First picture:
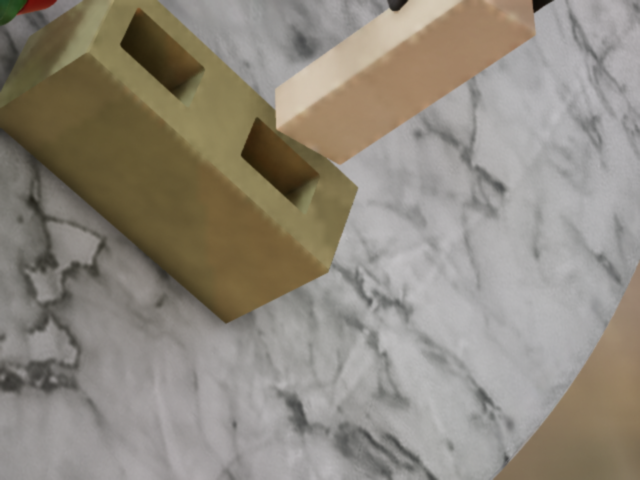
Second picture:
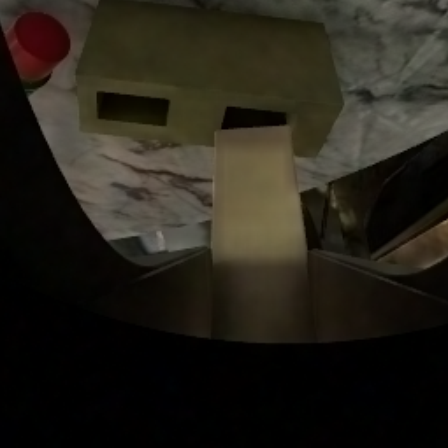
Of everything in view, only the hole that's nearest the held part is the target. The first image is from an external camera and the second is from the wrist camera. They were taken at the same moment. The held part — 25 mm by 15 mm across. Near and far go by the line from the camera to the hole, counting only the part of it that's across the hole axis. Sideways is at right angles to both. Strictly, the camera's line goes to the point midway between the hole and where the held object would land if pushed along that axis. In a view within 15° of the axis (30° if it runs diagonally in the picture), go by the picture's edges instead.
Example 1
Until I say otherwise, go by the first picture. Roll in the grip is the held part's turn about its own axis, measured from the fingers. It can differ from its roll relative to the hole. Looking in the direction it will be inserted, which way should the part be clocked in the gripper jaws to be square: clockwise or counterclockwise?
Clockwise
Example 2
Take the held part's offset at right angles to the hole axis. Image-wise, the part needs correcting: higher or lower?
Lower
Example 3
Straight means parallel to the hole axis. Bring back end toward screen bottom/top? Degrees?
Toward screen bottom, 4°
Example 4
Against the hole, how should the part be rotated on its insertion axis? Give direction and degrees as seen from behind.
Clockwise 17°
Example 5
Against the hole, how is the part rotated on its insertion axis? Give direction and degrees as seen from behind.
Anticlockwise 17°
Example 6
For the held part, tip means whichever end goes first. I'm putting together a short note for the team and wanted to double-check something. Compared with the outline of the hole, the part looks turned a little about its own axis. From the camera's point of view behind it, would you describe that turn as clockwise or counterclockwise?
Counterclockwise
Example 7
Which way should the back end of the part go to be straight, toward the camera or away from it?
Toward the camera, by 5°.
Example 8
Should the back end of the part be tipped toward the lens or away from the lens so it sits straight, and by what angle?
Toward the lens, 5°
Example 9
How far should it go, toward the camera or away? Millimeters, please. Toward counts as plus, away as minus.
+3.6 mm
